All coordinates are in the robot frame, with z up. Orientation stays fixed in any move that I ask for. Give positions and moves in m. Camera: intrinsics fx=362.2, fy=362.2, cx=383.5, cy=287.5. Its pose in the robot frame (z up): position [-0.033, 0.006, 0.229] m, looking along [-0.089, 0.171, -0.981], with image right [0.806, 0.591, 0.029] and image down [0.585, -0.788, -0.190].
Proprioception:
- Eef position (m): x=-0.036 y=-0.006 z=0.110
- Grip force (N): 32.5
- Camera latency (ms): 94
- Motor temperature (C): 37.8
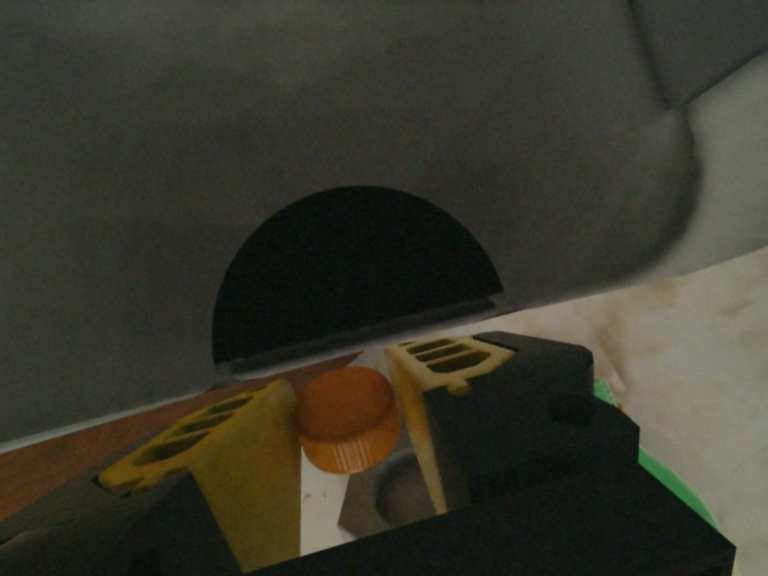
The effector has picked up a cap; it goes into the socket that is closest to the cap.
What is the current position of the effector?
x=-0.036 y=-0.006 z=0.110

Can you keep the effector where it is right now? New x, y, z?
x=-0.036 y=-0.006 z=0.110

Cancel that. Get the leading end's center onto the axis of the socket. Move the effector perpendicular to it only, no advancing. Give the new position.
x=-0.027 y=0.006 z=0.109
